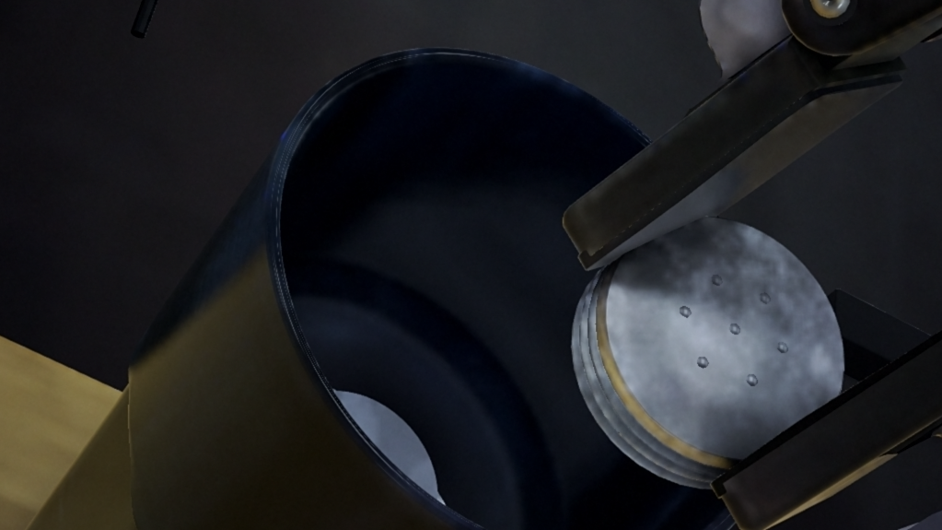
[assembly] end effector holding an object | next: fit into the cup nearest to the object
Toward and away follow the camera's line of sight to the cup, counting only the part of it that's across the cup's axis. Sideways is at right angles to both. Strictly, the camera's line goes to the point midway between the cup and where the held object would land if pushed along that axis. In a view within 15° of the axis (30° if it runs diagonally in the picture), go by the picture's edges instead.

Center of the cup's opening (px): (535, 296)
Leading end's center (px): (693, 363)
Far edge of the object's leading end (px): (772, 290)
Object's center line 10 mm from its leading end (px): (731, 330)
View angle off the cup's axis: 45.8°
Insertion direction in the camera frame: [-0.52, 0.51, 0.68]
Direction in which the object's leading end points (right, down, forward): [-0.37, 0.42, 0.83]
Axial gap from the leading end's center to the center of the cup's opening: 30.7 mm
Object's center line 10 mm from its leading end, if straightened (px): (744, 321)
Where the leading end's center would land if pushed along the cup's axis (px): (552, 481)
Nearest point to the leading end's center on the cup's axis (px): (669, 171)

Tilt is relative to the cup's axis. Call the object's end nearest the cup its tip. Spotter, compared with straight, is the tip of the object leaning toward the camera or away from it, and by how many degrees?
Away from the camera, 13.3°

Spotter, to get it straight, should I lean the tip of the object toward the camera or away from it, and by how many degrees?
Toward the camera, 13.3°

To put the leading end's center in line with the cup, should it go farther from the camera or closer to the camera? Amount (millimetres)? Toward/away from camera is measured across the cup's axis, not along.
Farther, 19.3 mm

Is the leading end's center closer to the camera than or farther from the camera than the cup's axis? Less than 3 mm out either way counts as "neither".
Closer
